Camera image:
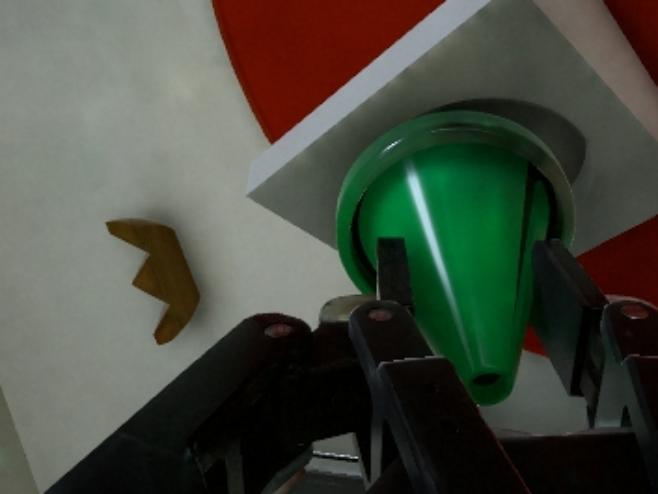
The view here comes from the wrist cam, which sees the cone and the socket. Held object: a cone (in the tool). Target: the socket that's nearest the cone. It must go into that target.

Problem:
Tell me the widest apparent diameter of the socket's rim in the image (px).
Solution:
234 px
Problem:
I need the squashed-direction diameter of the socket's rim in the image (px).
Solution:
160 px
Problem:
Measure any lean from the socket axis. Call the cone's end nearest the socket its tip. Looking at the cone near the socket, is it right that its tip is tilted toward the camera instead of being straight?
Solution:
No
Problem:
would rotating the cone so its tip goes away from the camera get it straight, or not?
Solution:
no
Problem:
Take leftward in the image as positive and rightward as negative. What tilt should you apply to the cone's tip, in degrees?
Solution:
-3°
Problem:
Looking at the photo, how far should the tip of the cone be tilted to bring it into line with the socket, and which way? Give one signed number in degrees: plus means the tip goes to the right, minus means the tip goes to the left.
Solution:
3°
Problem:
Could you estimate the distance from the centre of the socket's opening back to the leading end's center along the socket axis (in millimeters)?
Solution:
9.6 mm
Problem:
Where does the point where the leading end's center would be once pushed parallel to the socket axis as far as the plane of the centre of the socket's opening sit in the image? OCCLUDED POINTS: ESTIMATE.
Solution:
x=449, y=194
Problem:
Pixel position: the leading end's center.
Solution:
x=452, y=217
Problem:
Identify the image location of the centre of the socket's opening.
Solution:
x=477, y=189
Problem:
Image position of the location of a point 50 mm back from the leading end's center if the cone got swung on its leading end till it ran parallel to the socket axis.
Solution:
x=470, y=365
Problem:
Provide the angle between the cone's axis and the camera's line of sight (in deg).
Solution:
33°
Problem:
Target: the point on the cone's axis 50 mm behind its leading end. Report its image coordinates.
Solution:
x=475, y=329
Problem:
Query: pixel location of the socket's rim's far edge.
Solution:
x=485, y=259
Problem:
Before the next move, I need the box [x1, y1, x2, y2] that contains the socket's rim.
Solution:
[362, 97, 594, 260]
